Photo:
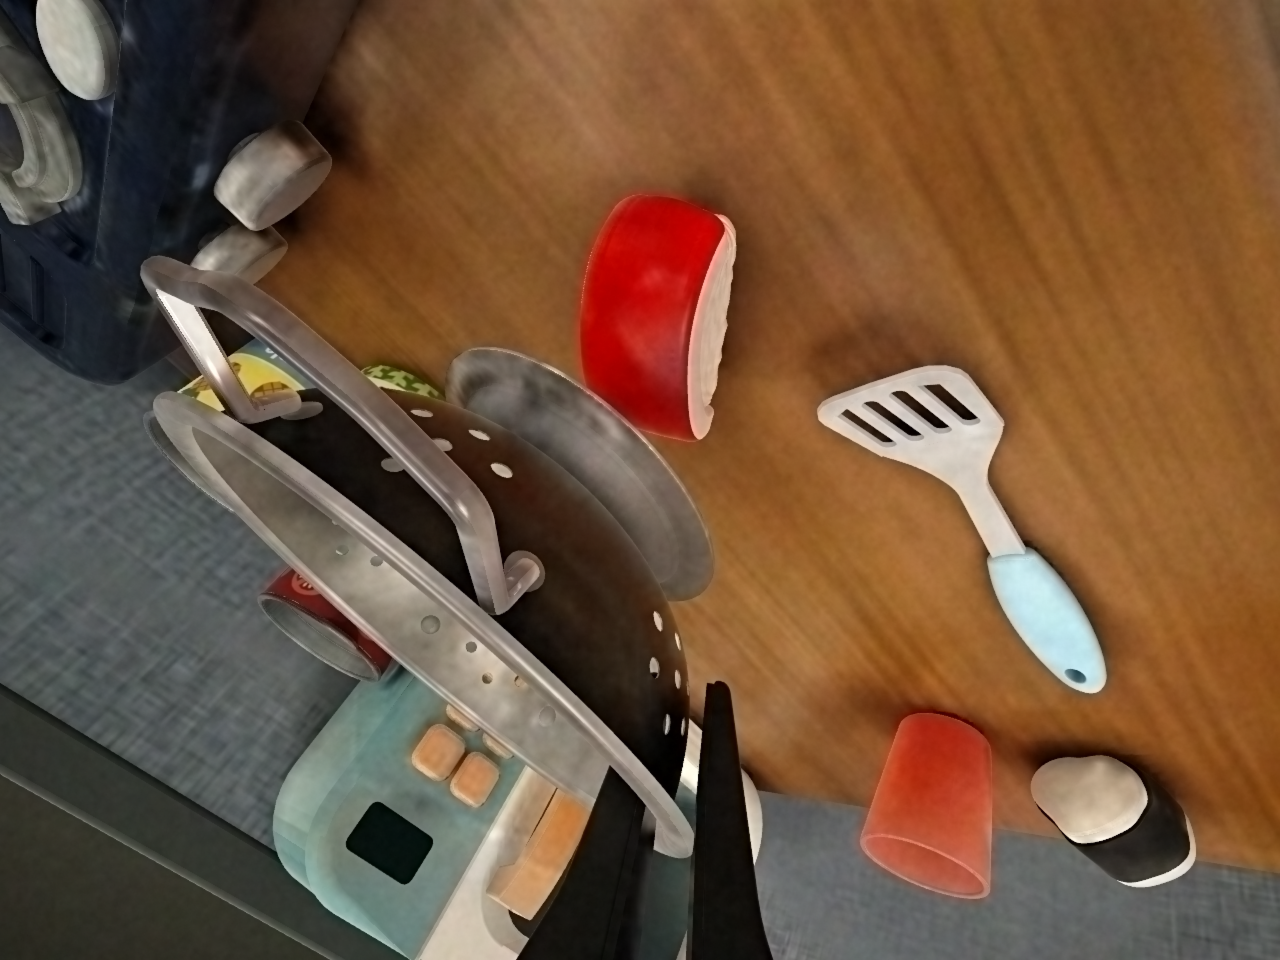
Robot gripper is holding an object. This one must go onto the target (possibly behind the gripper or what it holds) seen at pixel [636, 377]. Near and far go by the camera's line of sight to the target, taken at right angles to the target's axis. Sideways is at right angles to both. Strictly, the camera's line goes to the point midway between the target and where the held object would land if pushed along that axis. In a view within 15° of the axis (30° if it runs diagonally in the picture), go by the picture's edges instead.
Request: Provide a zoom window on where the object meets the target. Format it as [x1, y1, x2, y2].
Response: [250, 160, 810, 720]
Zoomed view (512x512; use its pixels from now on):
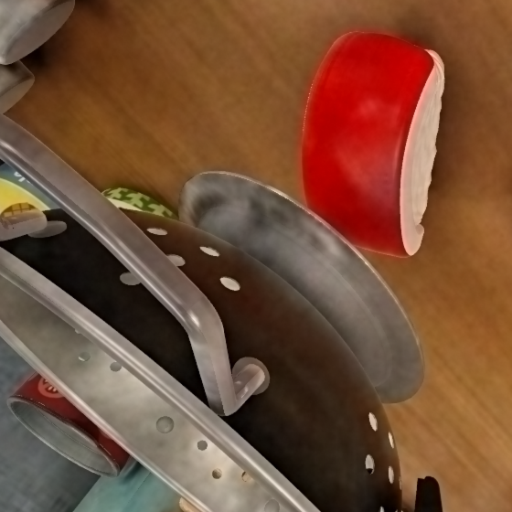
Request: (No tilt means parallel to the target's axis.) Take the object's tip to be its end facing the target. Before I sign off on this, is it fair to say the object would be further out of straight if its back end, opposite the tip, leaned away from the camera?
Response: Yes
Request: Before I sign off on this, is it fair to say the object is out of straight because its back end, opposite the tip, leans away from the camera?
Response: Yes
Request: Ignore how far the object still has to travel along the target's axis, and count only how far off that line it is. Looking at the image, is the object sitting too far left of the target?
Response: No
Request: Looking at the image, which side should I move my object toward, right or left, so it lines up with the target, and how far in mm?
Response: Left, 2 mm
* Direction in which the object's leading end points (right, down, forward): [0.57, -0.68, 0.47]
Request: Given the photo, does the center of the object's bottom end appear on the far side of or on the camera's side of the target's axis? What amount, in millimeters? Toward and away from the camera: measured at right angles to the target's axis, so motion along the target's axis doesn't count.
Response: Camera's side, 3 mm
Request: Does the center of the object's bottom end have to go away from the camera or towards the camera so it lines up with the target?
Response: Away
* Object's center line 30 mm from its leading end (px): x=191, y=412
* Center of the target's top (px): x=353, y=198
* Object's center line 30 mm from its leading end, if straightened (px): x=210, y=417
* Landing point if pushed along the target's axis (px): x=366, y=197
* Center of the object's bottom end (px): x=296, y=297
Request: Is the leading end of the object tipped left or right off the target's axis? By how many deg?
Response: Right, 6°
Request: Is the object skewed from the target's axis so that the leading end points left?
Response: No
